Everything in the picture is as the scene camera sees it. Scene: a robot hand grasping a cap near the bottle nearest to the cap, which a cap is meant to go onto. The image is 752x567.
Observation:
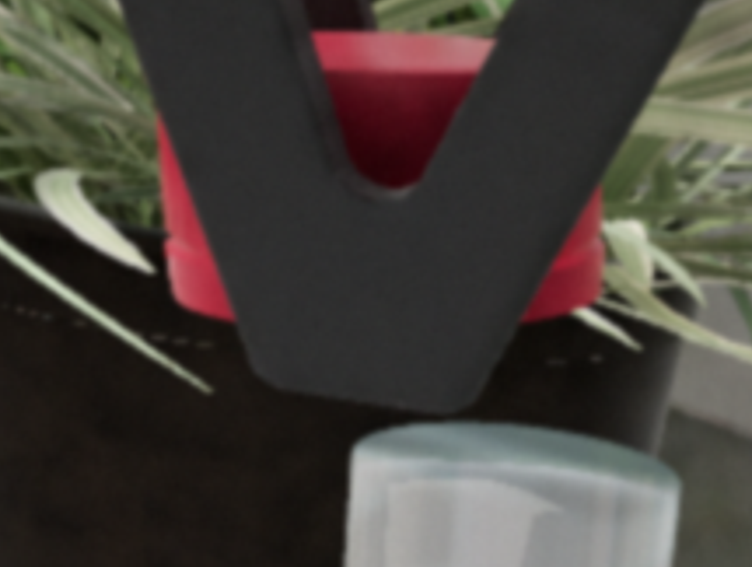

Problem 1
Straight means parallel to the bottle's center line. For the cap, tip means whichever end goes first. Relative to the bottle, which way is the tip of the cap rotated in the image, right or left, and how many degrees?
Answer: Right, 6.8 degrees
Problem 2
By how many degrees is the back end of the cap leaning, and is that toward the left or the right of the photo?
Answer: 6.8°, toward the left.
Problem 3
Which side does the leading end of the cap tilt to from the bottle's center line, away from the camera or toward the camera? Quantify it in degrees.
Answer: away, 0.6 degrees
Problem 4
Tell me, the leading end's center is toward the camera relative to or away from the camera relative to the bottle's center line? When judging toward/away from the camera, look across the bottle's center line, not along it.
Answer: away
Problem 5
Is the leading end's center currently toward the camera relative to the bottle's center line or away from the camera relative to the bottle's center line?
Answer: away
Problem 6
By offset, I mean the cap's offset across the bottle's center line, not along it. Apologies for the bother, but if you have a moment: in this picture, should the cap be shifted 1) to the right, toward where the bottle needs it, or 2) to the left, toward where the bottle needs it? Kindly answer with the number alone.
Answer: 1
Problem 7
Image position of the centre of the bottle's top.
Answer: (520, 466)
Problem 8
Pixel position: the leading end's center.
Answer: (394, 287)
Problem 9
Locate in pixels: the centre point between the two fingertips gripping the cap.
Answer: (382, 343)
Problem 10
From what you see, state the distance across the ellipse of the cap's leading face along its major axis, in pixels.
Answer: 432 px
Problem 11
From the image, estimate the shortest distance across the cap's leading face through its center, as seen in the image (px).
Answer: 83 px
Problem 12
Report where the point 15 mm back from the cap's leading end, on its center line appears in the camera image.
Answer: (382, 88)
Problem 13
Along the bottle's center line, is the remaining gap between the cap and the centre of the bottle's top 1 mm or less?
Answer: no
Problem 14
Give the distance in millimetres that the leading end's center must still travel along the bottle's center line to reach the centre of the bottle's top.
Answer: 11.8 mm
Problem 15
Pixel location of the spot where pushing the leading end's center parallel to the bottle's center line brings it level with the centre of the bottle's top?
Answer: (384, 434)
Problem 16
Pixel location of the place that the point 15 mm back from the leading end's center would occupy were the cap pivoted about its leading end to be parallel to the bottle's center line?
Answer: (407, 90)
